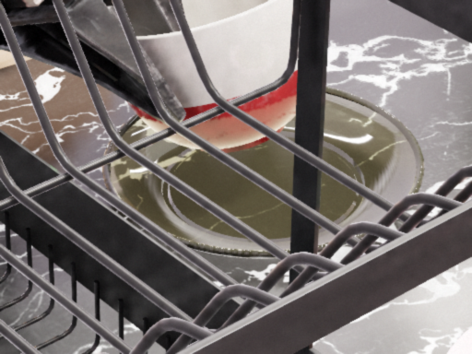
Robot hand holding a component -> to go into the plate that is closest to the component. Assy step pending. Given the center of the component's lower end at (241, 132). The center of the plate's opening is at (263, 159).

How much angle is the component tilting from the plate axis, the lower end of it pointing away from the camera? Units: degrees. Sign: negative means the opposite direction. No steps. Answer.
-10
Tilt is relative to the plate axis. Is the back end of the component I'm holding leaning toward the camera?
No.
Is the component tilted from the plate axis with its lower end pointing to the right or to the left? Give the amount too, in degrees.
Right, 15 deg
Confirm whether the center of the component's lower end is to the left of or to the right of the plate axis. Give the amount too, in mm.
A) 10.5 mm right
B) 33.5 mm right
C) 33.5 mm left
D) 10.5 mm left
D
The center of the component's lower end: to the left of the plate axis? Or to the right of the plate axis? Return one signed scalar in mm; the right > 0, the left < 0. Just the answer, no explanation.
-10.5
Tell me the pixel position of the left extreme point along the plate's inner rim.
(107, 160)
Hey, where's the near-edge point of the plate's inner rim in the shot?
(264, 250)
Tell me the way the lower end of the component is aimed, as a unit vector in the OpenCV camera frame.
[0.26, 0.89, 0.38]
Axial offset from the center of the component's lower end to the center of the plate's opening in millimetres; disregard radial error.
15.6 mm
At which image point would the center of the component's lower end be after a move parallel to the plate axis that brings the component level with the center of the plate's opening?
(241, 159)
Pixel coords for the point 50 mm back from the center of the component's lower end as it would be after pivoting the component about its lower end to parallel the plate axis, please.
(240, 41)
